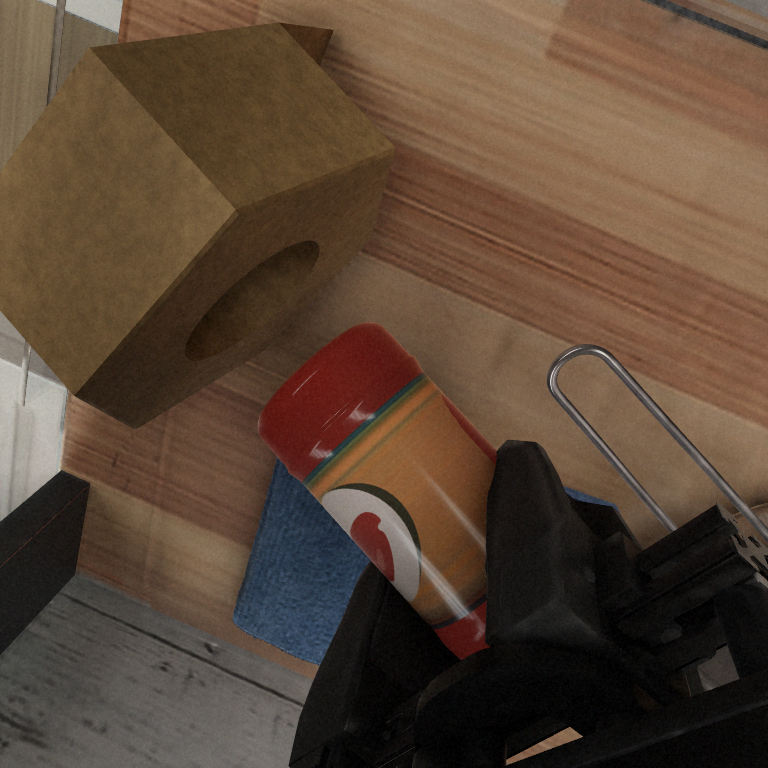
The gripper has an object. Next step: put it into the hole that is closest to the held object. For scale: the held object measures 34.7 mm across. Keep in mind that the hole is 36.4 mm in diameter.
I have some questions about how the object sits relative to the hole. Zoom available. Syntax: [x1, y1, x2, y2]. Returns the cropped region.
[60, 180, 530, 650]
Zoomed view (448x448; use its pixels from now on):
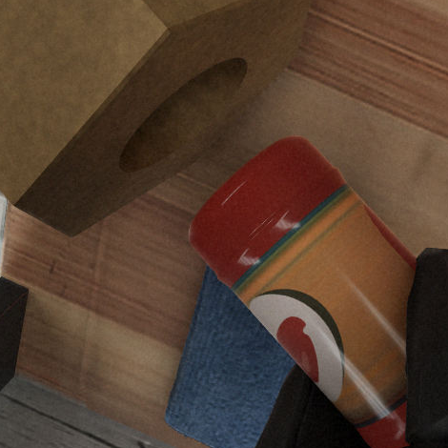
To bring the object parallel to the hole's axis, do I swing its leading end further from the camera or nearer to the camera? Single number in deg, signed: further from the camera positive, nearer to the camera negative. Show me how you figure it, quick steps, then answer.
If it were straight, the object would be seen about 82° from end-on
It's seen about 81° from end-on
Its rear end leans 82 - 81 = 1° nearer to the camera, so its leading end points further from the camera
=> -1
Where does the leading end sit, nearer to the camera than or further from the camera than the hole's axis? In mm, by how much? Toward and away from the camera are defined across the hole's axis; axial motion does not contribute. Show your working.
Leading end at (240, 181), hole at (185, 116)
Gap along the axis ≈ 19.3 mm
Pushed straight in, it lands at (181, 115)
Its miss has a component of 3.4 px nearer to the camera
Scale that way ≈ 1.28 px/mm
Offset = 3.4 / 1.28 = 2.7 mm
=> nearer, 2.7 mm
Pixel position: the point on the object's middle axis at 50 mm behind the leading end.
(399, 355)
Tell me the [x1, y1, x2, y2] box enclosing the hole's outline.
[118, 57, 247, 172]
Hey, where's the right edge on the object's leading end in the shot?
(295, 132)
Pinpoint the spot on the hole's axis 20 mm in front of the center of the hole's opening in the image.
(245, 183)
